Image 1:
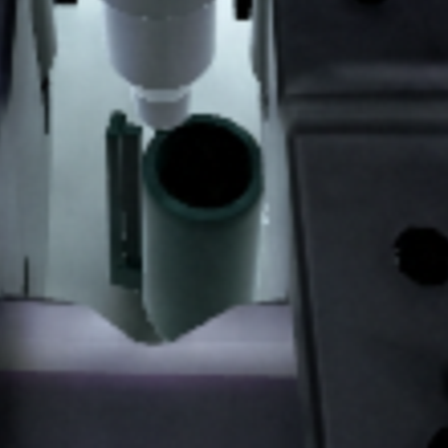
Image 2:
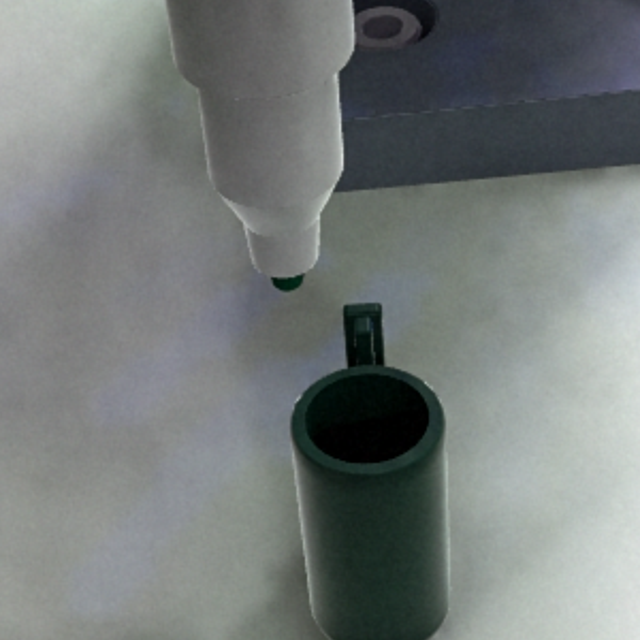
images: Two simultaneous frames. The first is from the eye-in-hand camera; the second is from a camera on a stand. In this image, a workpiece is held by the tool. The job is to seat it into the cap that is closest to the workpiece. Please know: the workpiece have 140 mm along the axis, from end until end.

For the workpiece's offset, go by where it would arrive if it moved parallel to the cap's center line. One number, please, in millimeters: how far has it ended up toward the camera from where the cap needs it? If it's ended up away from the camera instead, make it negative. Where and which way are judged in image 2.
-4.5 mm
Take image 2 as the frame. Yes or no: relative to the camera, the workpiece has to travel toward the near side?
Yes
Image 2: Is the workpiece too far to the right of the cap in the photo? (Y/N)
N
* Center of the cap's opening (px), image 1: (204, 164)
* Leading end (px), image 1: (163, 128)
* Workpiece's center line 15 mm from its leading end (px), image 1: (160, 49)
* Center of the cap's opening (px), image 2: (366, 418)
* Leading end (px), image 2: (288, 286)
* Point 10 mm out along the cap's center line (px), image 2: (362, 353)
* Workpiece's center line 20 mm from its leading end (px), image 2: (272, 133)
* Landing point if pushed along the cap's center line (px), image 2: (300, 395)
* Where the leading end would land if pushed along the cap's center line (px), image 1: (164, 205)
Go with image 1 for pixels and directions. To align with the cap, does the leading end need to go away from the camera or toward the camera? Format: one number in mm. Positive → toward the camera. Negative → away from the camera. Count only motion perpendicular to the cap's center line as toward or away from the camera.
-6.5
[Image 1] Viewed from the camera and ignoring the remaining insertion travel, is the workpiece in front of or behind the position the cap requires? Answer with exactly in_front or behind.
in_front
